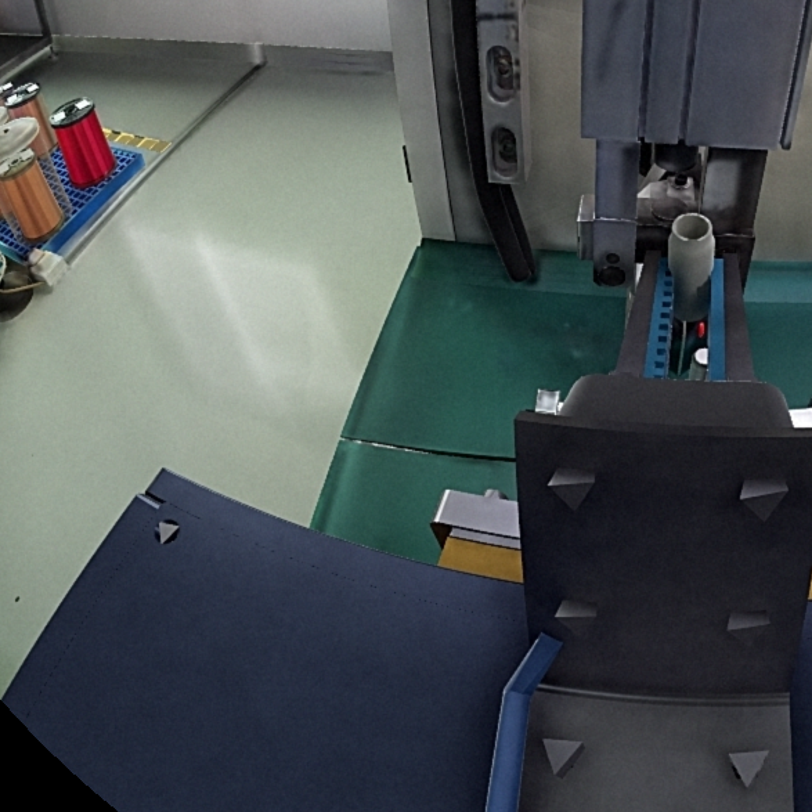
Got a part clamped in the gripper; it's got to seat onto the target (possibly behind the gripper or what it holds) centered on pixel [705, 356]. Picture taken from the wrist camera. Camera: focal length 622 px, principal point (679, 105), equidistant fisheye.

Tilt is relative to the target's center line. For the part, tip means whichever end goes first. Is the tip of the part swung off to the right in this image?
Yes.
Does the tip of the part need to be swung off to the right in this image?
No.
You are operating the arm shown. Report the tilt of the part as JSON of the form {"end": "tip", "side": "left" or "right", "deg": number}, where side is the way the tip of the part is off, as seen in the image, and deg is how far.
{"end": "tip", "side": "right", "deg": 3.6}
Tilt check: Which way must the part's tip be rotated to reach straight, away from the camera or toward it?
The tip must be rotated 6.3° toward the camera.
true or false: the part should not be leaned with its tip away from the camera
true
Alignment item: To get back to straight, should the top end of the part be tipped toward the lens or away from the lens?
The top end should be tipped 6.3° away from the lens.
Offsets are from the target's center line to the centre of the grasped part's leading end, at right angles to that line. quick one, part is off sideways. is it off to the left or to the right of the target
to the left
